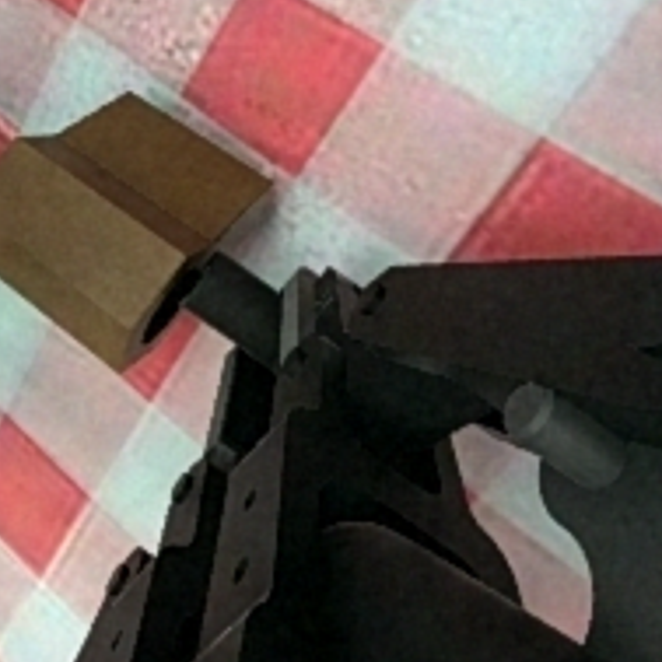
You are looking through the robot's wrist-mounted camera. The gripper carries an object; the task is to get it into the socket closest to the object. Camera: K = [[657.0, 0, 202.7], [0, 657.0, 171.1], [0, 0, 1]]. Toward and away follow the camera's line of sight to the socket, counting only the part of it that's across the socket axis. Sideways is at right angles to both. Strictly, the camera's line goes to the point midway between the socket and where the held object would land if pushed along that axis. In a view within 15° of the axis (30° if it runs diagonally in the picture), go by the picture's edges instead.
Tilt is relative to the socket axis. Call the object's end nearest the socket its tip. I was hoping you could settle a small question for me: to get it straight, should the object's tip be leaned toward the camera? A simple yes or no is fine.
No
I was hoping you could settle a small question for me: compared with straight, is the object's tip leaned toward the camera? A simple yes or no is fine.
Yes
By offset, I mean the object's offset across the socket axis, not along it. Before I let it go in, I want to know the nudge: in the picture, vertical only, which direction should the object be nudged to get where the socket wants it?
Down
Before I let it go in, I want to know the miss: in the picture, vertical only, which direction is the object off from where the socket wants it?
Up
